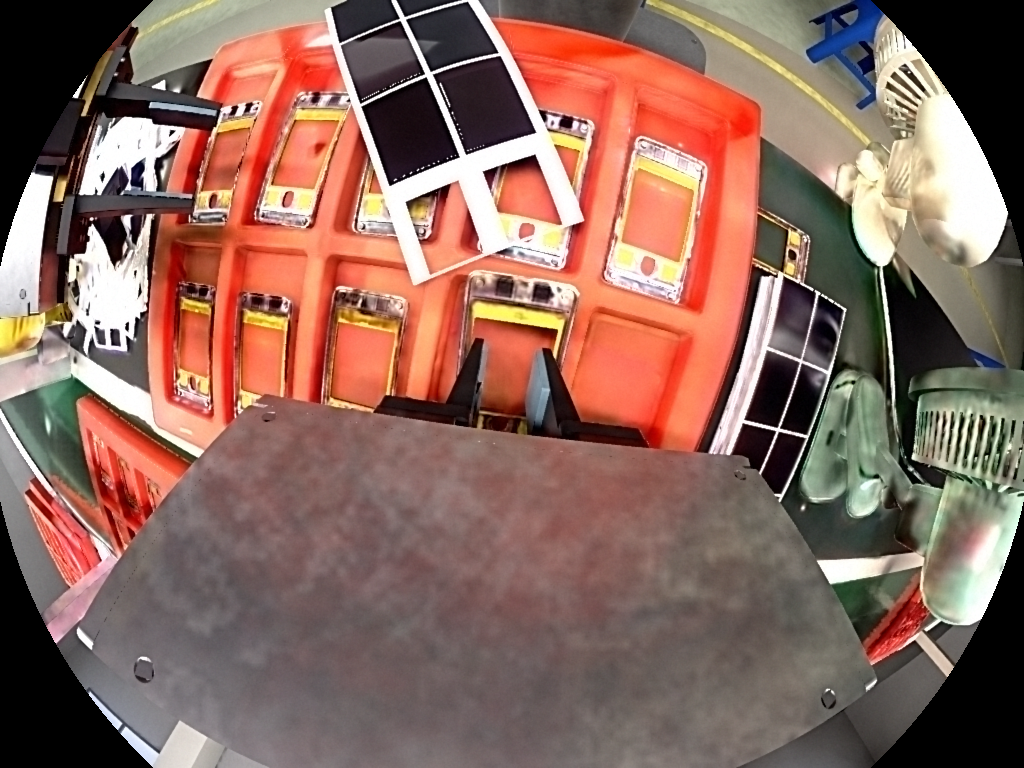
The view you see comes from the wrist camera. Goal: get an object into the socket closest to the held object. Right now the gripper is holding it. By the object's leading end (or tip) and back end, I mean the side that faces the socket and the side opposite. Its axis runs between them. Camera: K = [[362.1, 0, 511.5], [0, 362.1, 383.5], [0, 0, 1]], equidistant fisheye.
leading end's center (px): (508, 372)
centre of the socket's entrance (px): (485, 399)
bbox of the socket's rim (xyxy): [415, 272, 570, 507]
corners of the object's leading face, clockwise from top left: (468, 267), (580, 285), (538, 452), (451, 440)
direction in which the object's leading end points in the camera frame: [0.00, -0.51, 0.86]
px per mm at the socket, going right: 1.8
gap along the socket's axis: 18.5 mm
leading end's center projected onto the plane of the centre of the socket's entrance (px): (508, 364)
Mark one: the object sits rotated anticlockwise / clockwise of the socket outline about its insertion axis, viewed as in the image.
anticlockwise
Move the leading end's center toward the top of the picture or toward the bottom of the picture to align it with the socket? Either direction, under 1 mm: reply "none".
down
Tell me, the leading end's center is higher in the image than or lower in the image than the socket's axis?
higher
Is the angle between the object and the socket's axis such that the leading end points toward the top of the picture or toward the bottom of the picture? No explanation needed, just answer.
up
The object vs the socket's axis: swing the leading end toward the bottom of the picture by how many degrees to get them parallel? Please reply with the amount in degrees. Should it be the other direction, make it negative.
17
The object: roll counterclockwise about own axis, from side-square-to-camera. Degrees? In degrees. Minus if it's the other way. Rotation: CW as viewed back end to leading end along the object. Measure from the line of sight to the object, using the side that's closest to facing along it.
-8
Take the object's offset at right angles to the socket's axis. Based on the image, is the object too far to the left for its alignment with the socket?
No
